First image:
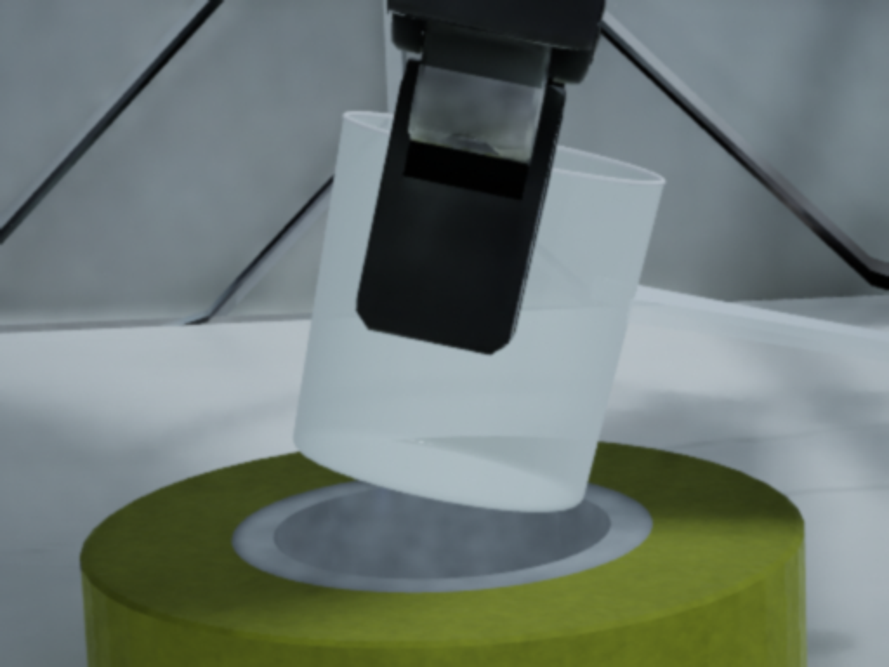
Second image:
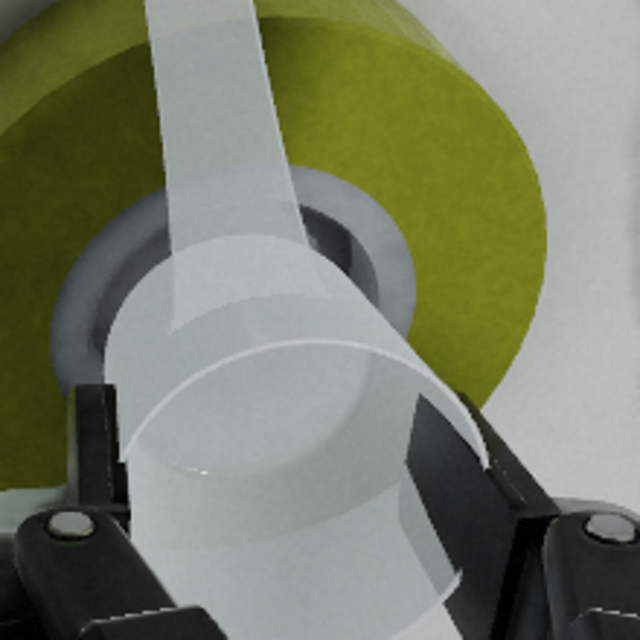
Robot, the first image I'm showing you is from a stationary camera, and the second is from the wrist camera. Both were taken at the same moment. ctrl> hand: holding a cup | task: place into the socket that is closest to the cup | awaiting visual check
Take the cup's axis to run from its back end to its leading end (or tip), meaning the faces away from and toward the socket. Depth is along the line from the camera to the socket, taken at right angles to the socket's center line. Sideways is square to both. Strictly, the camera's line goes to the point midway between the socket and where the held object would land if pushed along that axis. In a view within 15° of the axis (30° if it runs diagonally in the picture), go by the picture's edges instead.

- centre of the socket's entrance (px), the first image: [442, 528]
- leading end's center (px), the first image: [436, 473]
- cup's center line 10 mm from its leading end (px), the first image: [450, 406]
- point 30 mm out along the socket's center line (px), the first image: [433, 327]
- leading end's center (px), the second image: [238, 361]
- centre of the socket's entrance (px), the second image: [233, 330]
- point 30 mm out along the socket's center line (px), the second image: [279, 449]
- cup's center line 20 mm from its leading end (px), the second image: [259, 416]
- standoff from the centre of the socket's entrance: 8 mm
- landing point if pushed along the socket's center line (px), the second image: [227, 333]
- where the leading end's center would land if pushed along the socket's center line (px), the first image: [439, 526]
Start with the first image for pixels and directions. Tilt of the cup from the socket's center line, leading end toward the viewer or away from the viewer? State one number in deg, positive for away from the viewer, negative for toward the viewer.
-5.0
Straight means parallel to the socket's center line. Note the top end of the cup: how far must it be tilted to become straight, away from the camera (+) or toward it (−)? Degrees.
-5.0°
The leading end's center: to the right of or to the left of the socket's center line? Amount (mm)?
0 mm
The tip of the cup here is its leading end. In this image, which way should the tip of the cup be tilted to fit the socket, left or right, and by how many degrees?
Right, 14.0 degrees
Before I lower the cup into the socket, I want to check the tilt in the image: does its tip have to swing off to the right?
Yes
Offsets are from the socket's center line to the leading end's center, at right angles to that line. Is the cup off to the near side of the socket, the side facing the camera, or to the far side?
far
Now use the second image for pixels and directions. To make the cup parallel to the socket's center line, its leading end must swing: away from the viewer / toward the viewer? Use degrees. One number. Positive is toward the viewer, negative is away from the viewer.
+14.9
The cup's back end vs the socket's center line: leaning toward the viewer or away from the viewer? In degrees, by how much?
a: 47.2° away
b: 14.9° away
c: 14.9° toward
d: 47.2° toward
c
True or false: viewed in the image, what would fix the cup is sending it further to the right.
True
